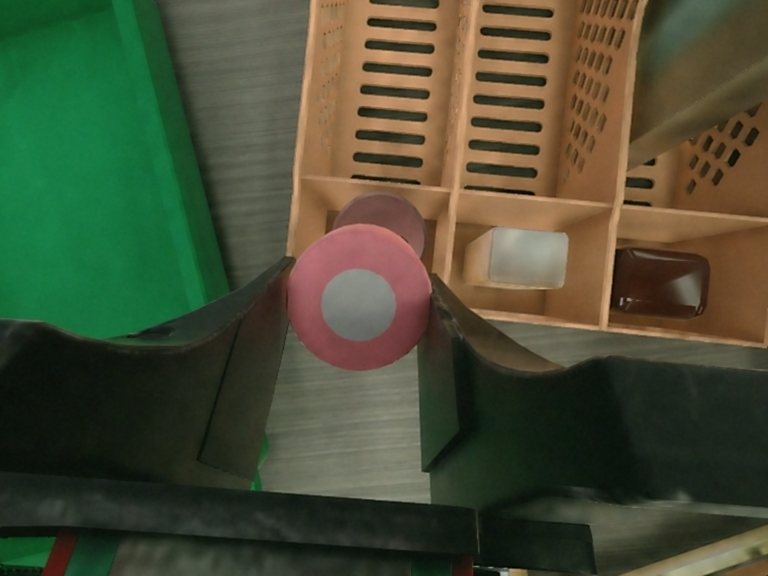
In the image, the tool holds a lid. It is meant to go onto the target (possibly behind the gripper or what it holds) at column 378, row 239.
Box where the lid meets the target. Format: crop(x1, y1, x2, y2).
crop(160, 160, 540, 540)
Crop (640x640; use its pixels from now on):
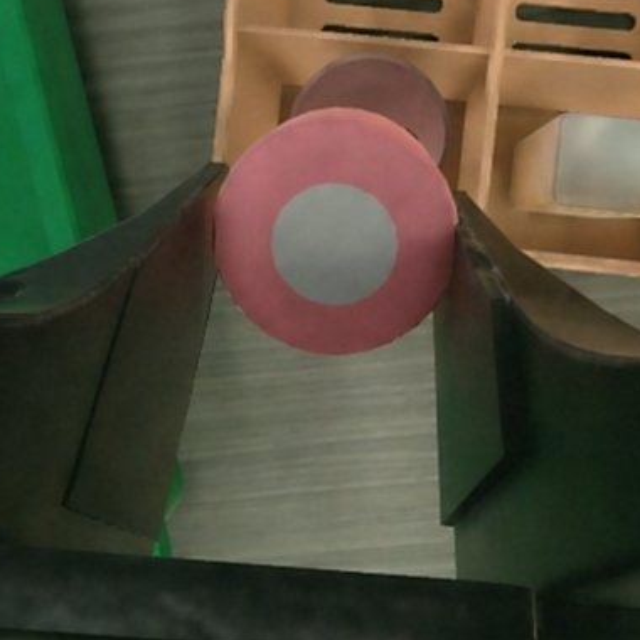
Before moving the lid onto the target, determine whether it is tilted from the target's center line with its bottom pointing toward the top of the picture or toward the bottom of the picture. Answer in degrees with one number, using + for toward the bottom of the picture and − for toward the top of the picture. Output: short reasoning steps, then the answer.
Bottom at [340, 214]
20 mm back along its center line: [336, 238]
If it were straight, that would be at [331, 213]
The difference has a component of 24.2 px toward the bottom of the picture
At about 5.55 px/mm, that's 24.2 / 5.55 = 4.4 mm
Its top leans asin(4.4 / 20) = 13° that way, so its bottom points toward the top of the picture
Answer: -13
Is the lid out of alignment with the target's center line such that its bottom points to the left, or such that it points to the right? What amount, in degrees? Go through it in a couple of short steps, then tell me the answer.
Bottom at [340, 214]
20 mm back along its center line: [336, 238]
If it were straight, that would be at [331, 213]
The difference has a component of 4.4 px to the right
At about 5.54 px/mm, that's 4.4 / 5.54 = 0.8 mm
Its top leans asin(0.8 / 20) = 2° that way, so its bottom points to the left
Answer: left, 2°
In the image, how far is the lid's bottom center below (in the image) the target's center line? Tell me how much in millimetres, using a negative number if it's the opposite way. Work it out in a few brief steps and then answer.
Bottom at [340, 214], target at [368, 133]
Gap along the axis ≈ 31.1 mm
Pushed straight on, it lands at [351, 215]
Its miss has a component of 82.0 px toward the bottom of the picture
Scale that way ≈ 3.95 px/mm
Offset = 82.0 / 3.95 = 20.8 mm
Answer: 20.8
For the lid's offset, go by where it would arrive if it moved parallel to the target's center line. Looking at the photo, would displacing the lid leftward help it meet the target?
No
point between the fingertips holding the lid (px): [343, 169]
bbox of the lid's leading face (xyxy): [234, 107, 447, 315]
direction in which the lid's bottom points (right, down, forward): [-0.01, -0.21, 0.98]
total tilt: 13°
